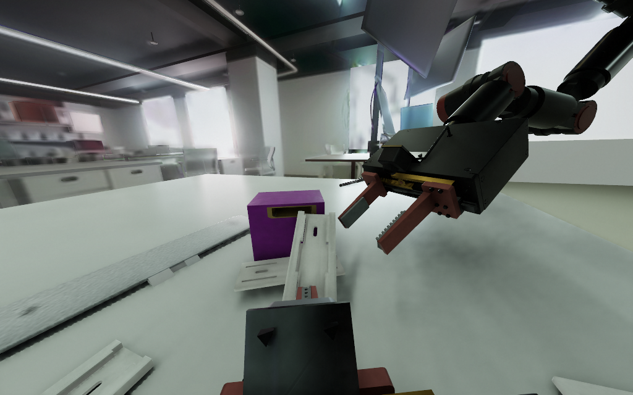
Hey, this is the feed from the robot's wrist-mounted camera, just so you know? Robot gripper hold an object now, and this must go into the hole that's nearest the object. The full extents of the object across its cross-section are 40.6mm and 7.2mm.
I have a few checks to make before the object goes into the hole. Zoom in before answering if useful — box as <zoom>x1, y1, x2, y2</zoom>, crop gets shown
<zoom>230, 170, 380, 320</zoom>
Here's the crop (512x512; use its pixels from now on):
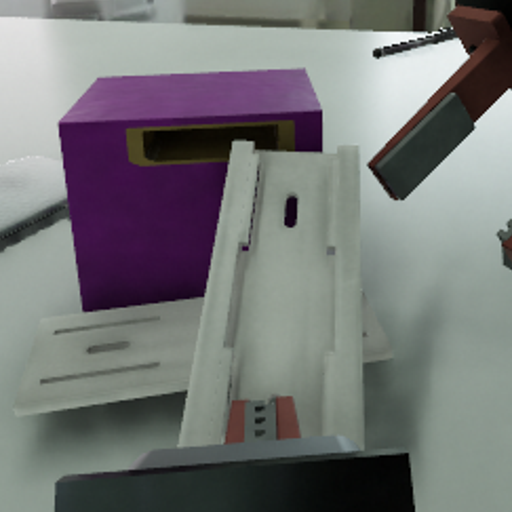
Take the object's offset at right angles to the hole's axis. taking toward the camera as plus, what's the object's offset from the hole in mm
-1.8 mm
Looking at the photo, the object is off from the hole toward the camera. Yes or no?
No
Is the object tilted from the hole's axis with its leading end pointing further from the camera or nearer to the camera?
nearer
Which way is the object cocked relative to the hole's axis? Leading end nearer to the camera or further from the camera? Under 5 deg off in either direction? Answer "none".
nearer
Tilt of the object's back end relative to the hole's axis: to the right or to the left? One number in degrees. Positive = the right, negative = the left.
-8
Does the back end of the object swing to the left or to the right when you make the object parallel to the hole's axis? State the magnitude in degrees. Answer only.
8 deg right
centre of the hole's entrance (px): (211,143)
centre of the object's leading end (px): (295,149)
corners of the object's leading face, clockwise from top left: (232,139), (359,144), (358,158), (234,153)
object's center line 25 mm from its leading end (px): (290,211)
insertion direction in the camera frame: [-0.08, -0.27, 0.96]
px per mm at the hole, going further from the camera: 2.9
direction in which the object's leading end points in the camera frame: [0.06, -0.68, 0.73]
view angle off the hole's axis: 20 deg
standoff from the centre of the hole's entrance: 4.7 mm
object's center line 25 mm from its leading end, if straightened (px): (302,179)
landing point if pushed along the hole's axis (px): (294,144)
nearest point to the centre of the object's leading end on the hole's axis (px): (211,148)
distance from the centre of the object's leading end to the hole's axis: 27.3 mm
